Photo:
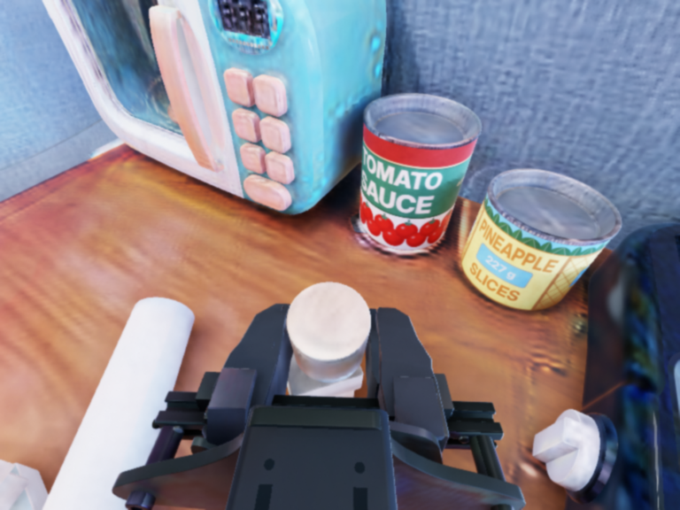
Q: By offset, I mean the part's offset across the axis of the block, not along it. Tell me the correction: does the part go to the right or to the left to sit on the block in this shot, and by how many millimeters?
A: To the left, 4.5 millimeters
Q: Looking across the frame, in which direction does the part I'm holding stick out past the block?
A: To the right.
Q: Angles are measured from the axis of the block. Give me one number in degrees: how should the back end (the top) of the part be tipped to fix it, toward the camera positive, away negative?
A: -9°
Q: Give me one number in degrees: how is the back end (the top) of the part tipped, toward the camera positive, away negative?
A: +9°
